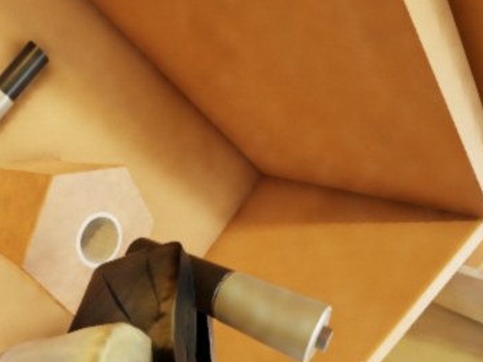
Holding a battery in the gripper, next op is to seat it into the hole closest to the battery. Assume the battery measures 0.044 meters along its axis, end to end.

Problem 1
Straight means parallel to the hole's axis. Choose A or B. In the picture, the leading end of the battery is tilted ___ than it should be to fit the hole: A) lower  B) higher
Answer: B

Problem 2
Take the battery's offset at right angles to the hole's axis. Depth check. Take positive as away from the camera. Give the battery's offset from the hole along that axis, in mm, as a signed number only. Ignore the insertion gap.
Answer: -6
